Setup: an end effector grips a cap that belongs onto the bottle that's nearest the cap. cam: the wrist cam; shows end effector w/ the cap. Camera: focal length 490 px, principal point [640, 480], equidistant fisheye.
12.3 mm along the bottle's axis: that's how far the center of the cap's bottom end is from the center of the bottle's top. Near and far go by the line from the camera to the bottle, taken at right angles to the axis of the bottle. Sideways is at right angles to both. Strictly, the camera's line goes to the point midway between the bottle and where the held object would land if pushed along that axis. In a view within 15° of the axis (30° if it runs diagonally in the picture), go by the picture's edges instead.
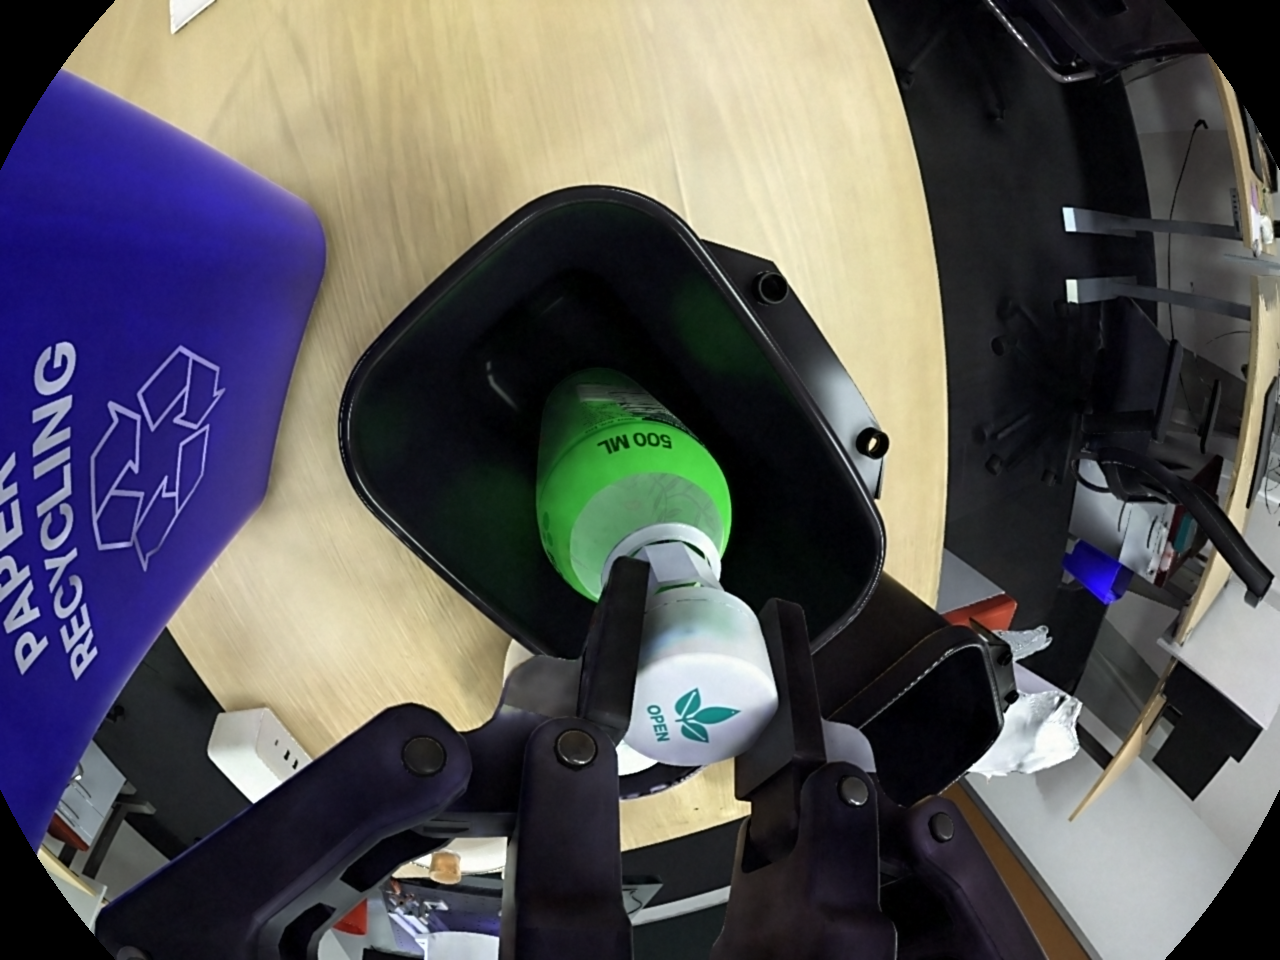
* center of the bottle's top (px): [679, 620]
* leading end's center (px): [689, 645]
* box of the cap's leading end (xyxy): [618, 585, 760, 694]
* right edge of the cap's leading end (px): [759, 623]
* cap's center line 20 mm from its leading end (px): [695, 715]
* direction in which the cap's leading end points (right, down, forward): [0.03, -0.34, 0.94]
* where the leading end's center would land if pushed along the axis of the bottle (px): [675, 611]
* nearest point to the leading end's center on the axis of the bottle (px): [694, 653]

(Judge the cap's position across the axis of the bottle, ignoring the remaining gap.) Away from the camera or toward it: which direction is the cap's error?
Toward the camera.

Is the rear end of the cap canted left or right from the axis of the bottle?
left

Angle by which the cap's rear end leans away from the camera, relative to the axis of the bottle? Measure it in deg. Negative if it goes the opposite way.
-4

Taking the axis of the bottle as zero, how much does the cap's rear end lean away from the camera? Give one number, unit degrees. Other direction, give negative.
-4
